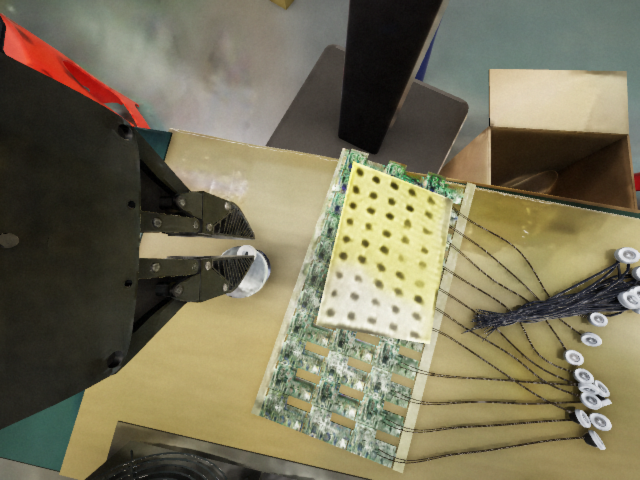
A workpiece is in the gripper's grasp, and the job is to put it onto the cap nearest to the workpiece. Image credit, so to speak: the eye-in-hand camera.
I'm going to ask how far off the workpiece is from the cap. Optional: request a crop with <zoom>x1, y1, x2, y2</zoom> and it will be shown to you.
<zoom>190, 170, 340, 320</zoom>
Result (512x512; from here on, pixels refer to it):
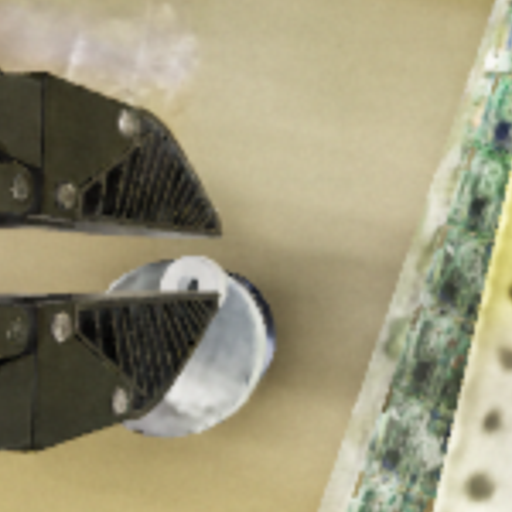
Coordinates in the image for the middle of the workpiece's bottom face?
x=197, y=288
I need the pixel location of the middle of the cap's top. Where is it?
x=168, y=347
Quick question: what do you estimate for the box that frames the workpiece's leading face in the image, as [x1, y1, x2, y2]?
[169, 258, 226, 319]
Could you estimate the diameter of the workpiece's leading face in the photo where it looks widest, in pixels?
63
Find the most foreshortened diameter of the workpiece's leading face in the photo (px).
56
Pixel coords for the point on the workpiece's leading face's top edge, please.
x=203, y=257
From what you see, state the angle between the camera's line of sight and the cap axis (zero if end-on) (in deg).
21
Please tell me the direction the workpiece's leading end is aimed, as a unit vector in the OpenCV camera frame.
[0.19, 0.17, 0.97]
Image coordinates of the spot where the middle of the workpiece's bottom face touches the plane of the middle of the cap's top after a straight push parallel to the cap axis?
x=205, y=290
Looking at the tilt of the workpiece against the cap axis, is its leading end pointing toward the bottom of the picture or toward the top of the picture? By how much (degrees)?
Hard to tell from this view: somewhere between 28° up and 7° down. A closer look or another angle would help.
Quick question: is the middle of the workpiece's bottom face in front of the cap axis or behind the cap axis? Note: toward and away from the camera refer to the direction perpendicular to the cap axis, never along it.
In front
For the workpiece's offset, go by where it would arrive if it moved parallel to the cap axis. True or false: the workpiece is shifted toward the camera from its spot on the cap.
True
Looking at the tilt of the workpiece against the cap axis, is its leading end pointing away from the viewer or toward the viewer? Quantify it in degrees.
Can't tell exactly from this view: somewhere between 18° toward and 17° away. A closer look or another angle would help.
